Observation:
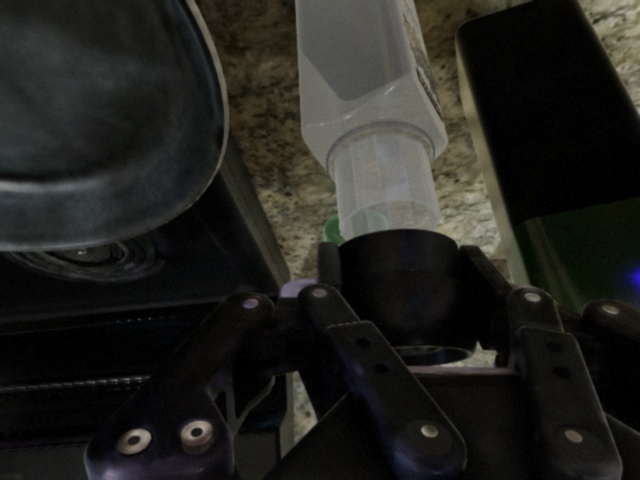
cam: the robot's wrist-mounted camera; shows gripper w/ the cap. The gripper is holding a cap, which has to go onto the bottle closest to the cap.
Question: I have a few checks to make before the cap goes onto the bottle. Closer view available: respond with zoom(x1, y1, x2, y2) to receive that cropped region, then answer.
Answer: zoom(260, 100, 540, 380)
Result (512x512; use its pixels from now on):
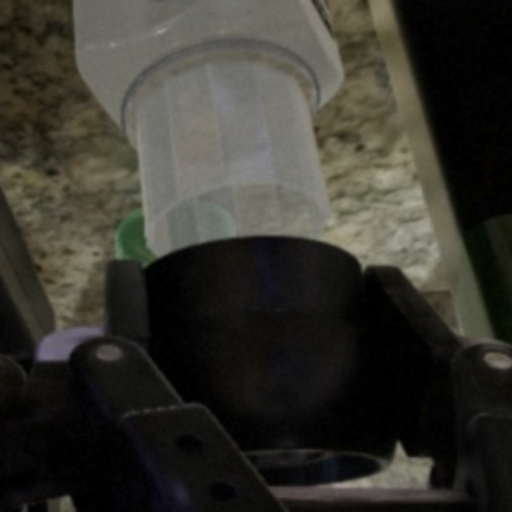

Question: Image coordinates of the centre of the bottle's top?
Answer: x=236, y=231

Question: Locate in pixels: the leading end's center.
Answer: x=245, y=282

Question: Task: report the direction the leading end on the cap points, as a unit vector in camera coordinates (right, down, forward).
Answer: [-0.01, -0.91, 0.40]

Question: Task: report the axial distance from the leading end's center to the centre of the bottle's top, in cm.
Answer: 1.53 cm

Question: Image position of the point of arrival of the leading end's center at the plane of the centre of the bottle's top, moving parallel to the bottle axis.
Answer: x=236, y=220

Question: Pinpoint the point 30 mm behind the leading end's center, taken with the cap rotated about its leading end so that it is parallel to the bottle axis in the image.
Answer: x=266, y=421

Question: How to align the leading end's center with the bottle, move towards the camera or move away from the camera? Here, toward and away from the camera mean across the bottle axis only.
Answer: Away

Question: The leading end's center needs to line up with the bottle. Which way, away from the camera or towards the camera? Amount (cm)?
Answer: Away, 0.49 cm

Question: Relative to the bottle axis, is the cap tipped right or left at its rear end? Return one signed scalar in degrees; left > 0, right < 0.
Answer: 3

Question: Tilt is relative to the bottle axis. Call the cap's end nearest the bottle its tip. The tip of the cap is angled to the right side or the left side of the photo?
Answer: It is angled to the right side.

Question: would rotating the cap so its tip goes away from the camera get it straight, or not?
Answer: yes
